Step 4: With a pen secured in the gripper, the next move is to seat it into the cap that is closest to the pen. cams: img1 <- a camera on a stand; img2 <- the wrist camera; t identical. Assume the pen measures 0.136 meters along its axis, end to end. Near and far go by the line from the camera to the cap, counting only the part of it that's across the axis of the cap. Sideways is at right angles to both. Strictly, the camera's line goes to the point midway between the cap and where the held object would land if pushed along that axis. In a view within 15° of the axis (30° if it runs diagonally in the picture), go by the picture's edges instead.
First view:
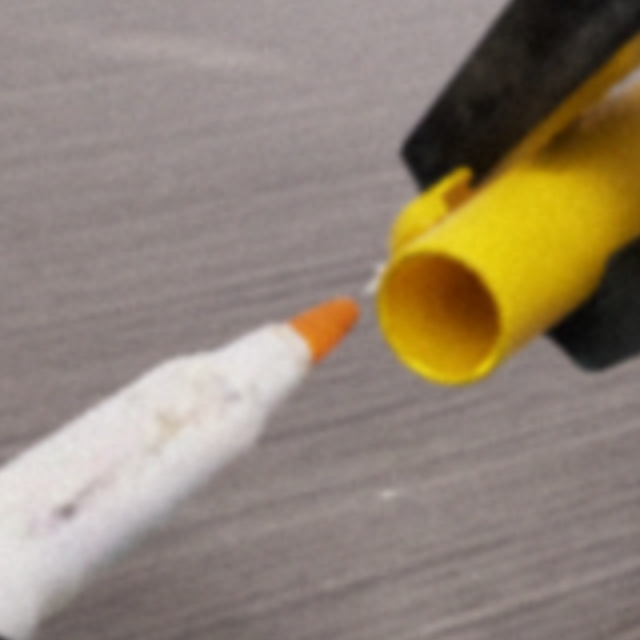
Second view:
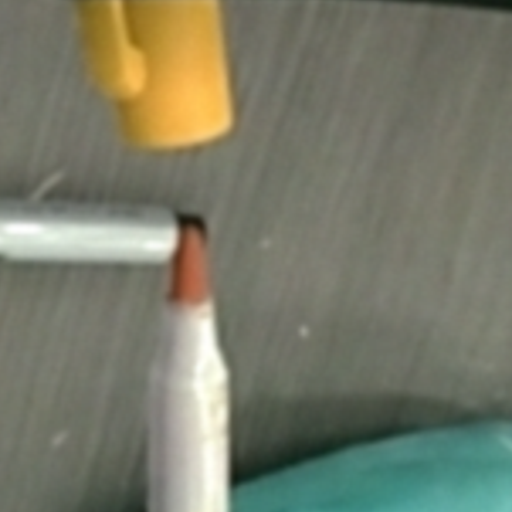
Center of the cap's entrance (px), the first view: (440, 316)
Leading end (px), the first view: (352, 306)
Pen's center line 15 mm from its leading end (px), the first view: (211, 407)
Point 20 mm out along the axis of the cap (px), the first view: (290, 429)
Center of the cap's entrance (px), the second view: (176, 131)
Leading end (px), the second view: (188, 227)
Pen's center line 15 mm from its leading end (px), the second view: (188, 364)
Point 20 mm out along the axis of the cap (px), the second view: (203, 316)
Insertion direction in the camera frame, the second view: [-0.14, -0.83, -0.53]
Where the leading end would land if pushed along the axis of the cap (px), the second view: (175, 143)
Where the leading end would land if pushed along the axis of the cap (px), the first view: (413, 263)
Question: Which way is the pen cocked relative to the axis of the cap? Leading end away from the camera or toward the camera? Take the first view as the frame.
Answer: Toward
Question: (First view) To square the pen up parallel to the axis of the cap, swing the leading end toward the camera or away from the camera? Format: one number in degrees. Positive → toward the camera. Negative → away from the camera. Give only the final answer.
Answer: -8
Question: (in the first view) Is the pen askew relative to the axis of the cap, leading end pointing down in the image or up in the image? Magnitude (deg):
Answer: 0°
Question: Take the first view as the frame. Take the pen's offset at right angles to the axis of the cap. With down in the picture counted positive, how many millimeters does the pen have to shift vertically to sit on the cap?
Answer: 4.1 mm
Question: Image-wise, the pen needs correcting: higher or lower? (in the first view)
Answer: Lower
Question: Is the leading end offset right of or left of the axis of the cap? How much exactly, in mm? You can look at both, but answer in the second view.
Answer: Left, 0.2 mm
